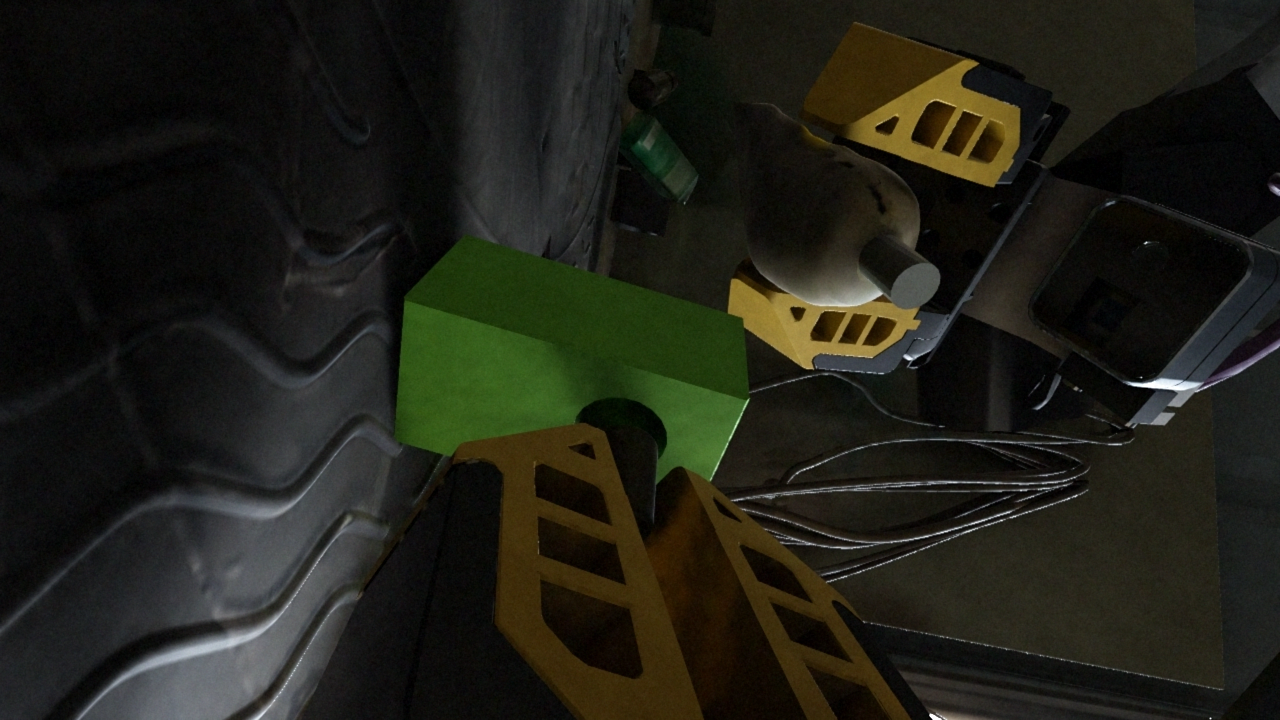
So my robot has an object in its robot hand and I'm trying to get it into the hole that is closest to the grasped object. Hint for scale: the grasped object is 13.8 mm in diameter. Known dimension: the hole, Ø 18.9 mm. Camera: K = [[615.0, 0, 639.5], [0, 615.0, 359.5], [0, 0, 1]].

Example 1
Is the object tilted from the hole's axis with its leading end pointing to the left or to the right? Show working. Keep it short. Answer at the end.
Leading end at (621, 448)
10 mm back along its center line: (619, 490)
If it were straight, that would be at (614, 484)
The difference has a component of 5.7 px to the right
At about 5.57 px/mm, that's 5.7 / 5.57 = 1.0 mm
Its back end leans asin(1.0 / 10) = 6° that way, so its leading end points to the left
Final answer: left

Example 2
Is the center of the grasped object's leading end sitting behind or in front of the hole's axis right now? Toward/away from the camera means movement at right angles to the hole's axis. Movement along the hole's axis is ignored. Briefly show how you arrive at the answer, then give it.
Leading end at (621, 448), hole at (619, 436)
Gap along the axis ≈ 4.0 mm
Pushed straight in, it lands at (624, 434)
Its miss has a component of 2.6 px toward the viewer
Scale that way ≈ 3.92 px/mm
Offset = 2.6 / 3.92 = 0.7 mm
Final answer: in front

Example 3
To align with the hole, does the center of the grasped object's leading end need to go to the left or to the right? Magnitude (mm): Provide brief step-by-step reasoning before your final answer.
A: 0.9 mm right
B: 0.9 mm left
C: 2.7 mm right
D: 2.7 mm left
Leading end at (621, 448), hole at (619, 436)
Gap along the axis ≈ 4.0 mm
Pushed straight in, it lands at (624, 434)
Its miss has a component of 4.7 px to the right
Scale that way ≈ 5.04 px/mm
Offset = 4.7 / 5.04 = 0.9 mm
Final answer: B

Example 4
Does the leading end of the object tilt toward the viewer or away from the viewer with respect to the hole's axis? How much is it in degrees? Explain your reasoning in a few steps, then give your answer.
If it were straight, the object would be seen about 41° from end-on
It's seen about 49° from end-on
Its back end leans 49 - 41 = 8° away from the viewer, so its leading end points toward the viewer
Final answer: toward, 8°

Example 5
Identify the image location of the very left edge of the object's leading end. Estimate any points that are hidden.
(585, 443)

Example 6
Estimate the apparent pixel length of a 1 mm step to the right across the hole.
5.0

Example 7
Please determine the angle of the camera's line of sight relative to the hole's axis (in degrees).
40°

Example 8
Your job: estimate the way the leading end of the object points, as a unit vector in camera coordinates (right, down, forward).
[0.03, -0.65, 0.76]
